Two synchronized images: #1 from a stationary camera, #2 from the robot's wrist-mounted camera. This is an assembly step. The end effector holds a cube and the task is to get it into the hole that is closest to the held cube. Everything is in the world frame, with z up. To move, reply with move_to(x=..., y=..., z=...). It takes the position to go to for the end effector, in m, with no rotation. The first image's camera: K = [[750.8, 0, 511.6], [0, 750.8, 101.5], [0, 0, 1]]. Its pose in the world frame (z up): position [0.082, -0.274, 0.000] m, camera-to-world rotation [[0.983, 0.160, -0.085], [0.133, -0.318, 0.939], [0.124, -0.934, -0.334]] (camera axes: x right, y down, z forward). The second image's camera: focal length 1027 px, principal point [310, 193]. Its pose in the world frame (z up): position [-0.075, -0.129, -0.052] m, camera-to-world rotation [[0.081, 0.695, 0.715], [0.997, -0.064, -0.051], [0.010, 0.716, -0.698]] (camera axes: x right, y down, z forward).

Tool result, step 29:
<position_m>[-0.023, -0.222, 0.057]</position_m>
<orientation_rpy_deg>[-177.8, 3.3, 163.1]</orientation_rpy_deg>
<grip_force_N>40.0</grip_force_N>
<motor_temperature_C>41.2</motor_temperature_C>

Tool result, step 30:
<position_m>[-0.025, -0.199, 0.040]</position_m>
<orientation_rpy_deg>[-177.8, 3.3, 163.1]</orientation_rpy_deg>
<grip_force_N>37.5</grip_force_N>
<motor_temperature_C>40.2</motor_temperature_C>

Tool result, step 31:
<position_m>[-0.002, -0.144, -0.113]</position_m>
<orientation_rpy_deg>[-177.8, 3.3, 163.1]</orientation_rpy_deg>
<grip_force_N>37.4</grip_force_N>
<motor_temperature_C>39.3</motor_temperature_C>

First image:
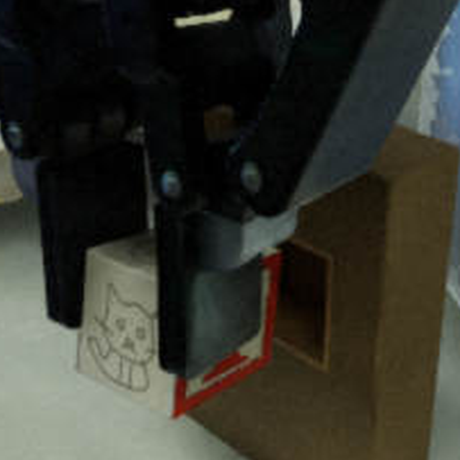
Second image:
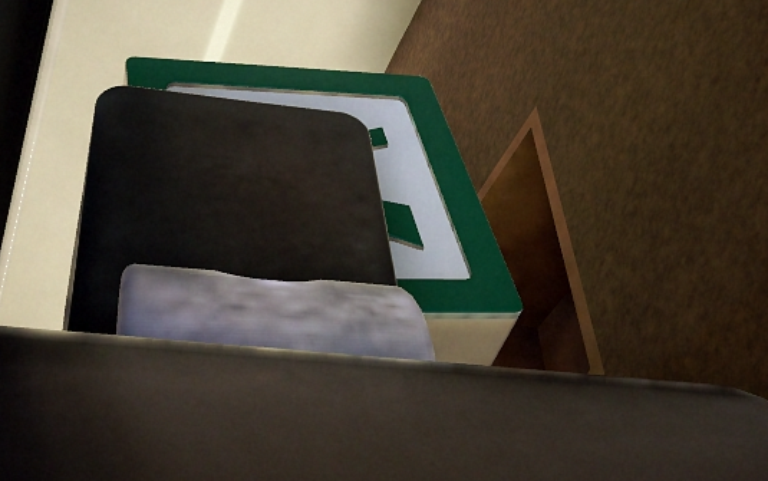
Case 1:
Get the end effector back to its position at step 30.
move_to(x=-0.025, y=-0.199, z=0.040)
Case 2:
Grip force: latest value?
37.4 N
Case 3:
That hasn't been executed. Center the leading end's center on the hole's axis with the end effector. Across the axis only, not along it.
move_to(x=0.004, y=-0.147, z=-0.116)
